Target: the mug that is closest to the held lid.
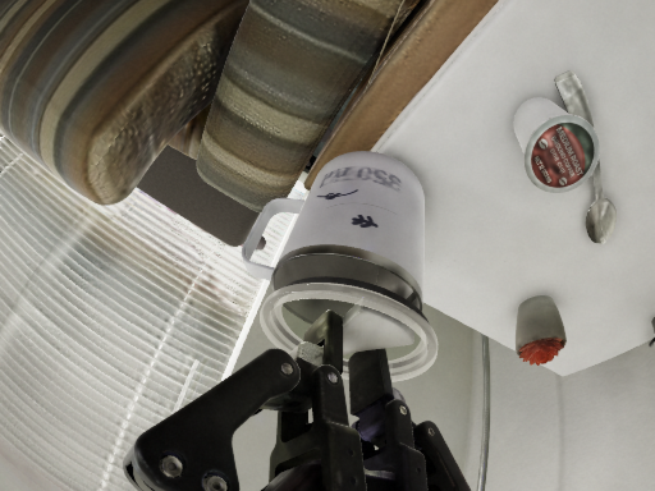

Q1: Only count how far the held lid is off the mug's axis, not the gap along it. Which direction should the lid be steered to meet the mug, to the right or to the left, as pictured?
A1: It should be steered to the left.
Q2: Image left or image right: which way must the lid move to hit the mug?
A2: Image left
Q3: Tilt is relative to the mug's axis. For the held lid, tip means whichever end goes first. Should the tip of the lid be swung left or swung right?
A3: It should be swung left.
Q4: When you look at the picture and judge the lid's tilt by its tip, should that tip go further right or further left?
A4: The tip should go further left.
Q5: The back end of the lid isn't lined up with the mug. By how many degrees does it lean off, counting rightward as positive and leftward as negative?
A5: -2.0°
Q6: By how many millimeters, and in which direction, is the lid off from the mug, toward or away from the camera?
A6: 7.8 mm toward the camera
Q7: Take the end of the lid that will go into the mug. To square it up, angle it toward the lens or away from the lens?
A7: Toward the lens
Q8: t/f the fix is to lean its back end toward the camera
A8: false
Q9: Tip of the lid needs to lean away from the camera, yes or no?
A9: No
